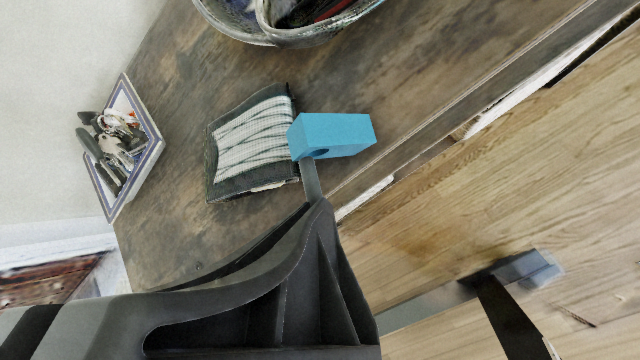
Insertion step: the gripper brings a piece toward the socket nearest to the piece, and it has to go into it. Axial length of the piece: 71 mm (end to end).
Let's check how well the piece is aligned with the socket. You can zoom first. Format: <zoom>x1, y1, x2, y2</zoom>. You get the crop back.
<zoom>250, 120, 350, 220</zoom>
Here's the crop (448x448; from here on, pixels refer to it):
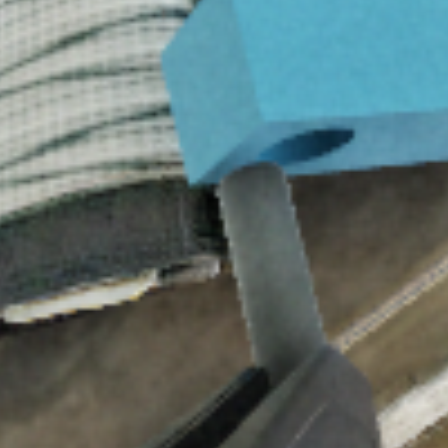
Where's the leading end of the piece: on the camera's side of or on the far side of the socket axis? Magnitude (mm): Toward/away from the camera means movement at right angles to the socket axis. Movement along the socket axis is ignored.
Hard to tell from this view: probably between 2.0 mm to the camera's side and 9.0 mm to the far side. I'd look again from closer, or from another side.
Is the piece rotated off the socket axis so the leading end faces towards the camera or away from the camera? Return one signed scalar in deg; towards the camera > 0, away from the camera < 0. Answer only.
0
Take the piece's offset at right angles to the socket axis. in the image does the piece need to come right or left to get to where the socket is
right
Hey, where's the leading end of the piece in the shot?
(248, 170)
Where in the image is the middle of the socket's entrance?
(305, 147)
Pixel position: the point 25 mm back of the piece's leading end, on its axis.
(285, 329)
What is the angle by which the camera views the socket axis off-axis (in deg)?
75 degrees
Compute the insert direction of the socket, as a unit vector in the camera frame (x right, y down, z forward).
[-0.24, -0.96, 0.14]
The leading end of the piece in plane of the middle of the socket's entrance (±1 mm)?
Yes
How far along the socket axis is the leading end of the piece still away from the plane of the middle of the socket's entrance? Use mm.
0.4 mm
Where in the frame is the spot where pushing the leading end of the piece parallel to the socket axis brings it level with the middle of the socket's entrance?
(248, 167)
